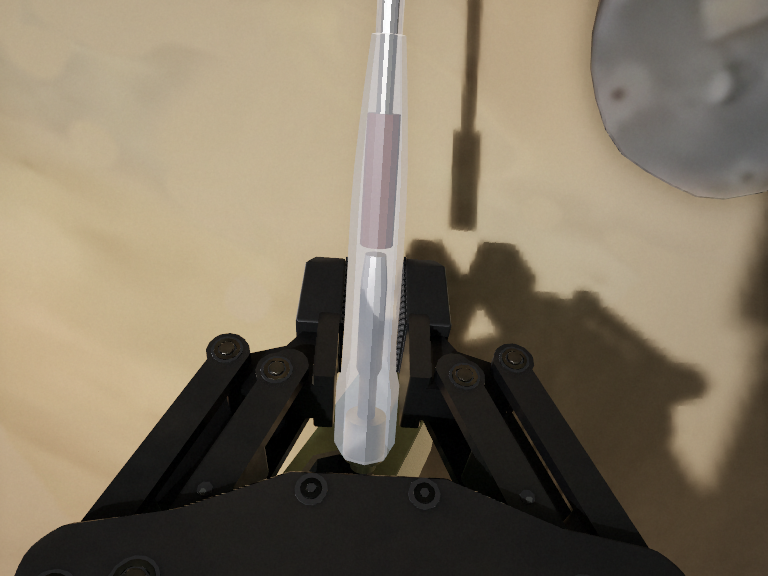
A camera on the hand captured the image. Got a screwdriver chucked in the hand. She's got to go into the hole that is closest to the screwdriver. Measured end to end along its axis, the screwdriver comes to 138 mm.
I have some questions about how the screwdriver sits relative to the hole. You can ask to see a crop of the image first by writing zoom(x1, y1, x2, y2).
zoom(180, 236, 520, 576)
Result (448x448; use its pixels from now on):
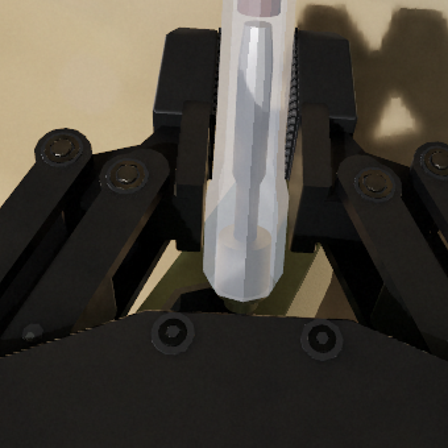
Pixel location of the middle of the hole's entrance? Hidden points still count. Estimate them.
(208, 316)
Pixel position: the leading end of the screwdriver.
(241, 305)
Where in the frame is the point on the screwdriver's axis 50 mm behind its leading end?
(257, 36)
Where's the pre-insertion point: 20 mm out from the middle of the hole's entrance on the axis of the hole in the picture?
(218, 229)
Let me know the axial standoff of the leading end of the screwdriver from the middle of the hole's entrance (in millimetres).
5.5 mm
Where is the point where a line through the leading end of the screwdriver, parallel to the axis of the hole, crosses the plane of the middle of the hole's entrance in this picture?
(237, 328)
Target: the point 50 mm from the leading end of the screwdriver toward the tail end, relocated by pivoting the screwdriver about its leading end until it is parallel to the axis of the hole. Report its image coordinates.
(275, 53)
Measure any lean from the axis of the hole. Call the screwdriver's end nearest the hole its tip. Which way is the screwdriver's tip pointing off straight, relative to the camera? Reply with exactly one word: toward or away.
toward
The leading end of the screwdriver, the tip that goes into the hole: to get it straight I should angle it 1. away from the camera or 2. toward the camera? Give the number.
1
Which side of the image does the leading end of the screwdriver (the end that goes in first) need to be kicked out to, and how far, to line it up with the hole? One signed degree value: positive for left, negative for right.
3°
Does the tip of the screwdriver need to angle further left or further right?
Further left
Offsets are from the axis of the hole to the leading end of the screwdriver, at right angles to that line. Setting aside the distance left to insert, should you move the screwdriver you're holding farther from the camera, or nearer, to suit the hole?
Farther
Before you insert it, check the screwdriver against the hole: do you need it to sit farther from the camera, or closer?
Farther
